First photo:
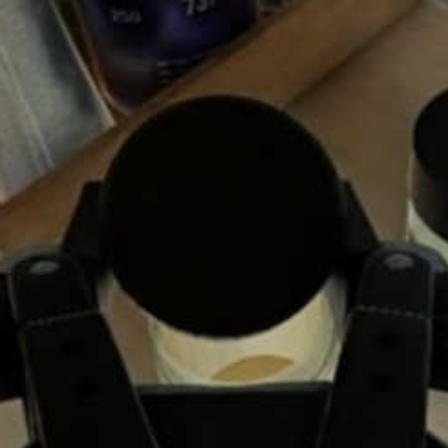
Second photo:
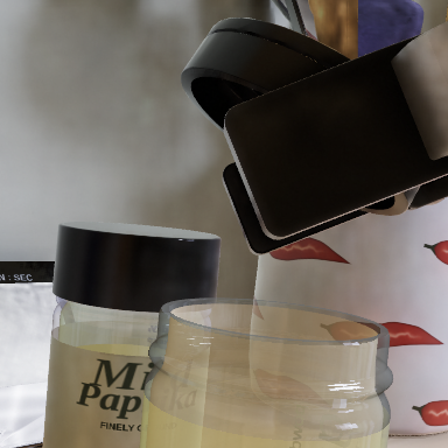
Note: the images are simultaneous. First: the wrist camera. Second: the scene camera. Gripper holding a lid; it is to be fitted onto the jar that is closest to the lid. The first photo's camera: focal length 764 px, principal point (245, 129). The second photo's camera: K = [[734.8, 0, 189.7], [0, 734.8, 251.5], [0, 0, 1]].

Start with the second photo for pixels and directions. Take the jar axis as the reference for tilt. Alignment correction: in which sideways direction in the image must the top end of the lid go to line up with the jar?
Left
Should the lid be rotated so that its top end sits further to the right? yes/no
no
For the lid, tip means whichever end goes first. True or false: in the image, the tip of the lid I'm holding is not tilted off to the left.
False
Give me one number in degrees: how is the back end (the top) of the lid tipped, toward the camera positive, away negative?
-12.1°
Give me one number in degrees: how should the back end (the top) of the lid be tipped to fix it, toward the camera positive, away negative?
+12.1°
